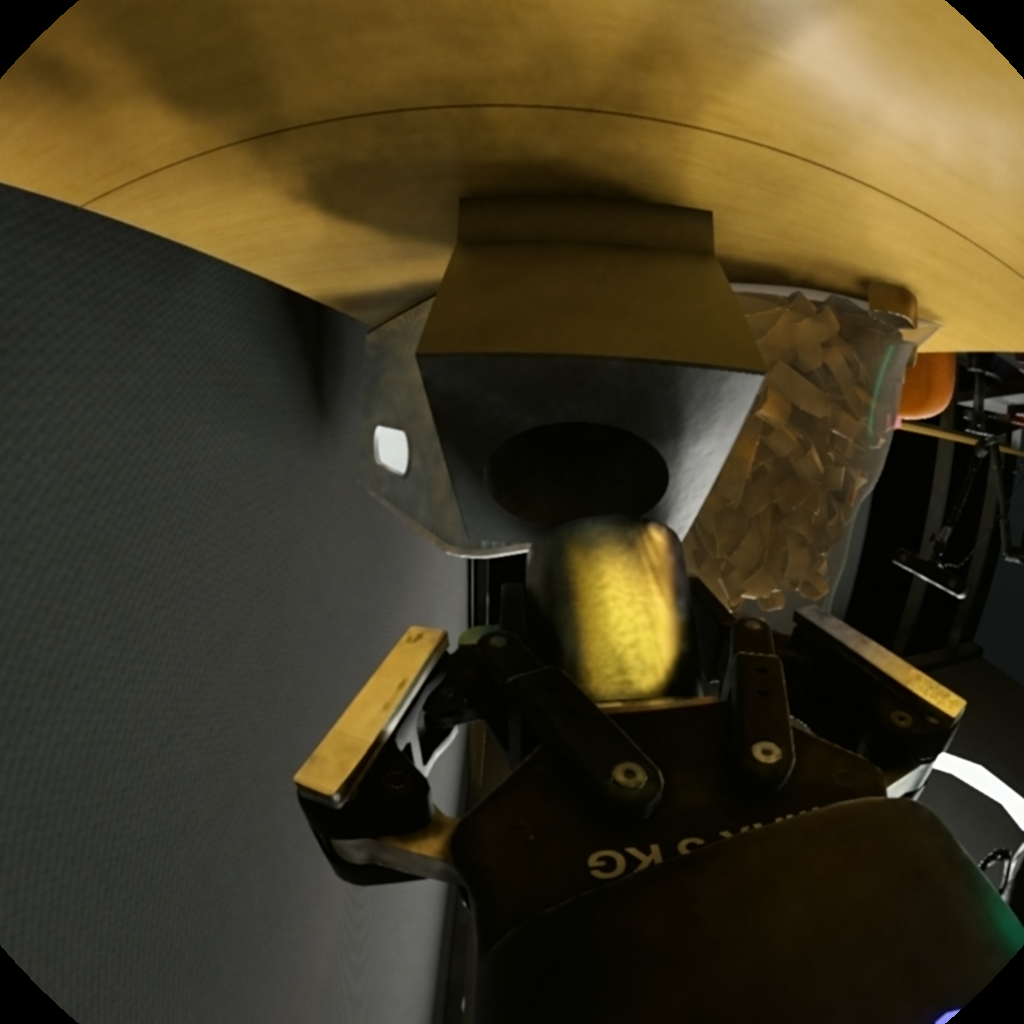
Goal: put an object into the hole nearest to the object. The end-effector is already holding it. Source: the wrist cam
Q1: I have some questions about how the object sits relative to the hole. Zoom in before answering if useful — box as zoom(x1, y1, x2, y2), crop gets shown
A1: zoom(400, 370, 790, 760)
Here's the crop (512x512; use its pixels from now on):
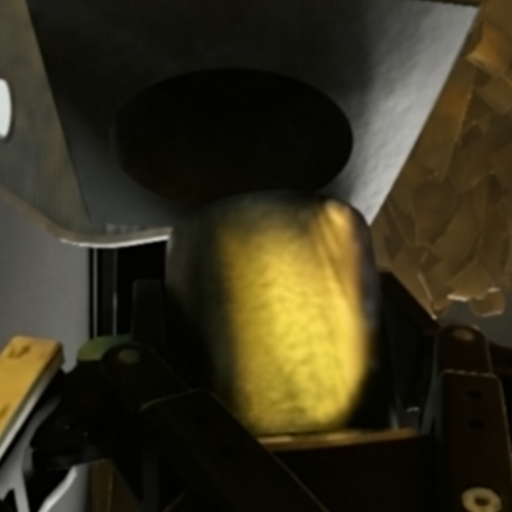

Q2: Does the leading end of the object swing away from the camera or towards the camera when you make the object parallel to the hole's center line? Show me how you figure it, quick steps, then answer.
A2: If it were straight, the object would be seen about 64° from end-on
It's seen about 66° from end-on
Its back end leans 66 - 64 = 2° away from the camera, so its leading end points towards the camera
Answer: away

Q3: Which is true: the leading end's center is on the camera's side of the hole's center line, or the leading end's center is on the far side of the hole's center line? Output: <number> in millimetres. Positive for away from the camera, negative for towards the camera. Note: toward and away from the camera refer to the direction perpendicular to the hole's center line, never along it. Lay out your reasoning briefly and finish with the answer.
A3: Leading end at (268, 234), hole at (231, 151)
Gap along the axis ≈ 7.8 mm
Pushed straight in, it lands at (267, 210)
Its miss has a component of 58.8 px away from the camera
Scale that way ≈ 1.95 px/mm
Offset = 58.8 / 1.95 = 30.2 mm
Answer: +30.2

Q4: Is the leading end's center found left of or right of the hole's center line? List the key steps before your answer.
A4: Leading end at (268, 234), hole at (231, 151)
Gap along the axis ≈ 7.8 mm
Pushed straight in, it lands at (267, 210)
Its miss has a component of 35.7 px right
Scale that way ≈ 3.77 px/mm
Offset = 35.7 / 3.77 = 9.5 mm
Answer: right

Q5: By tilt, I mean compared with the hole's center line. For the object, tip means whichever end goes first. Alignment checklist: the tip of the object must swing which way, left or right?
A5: right

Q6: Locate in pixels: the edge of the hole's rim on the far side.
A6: (234, 210)

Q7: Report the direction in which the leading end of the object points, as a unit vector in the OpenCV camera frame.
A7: [0.01, -0.88, 0.48]
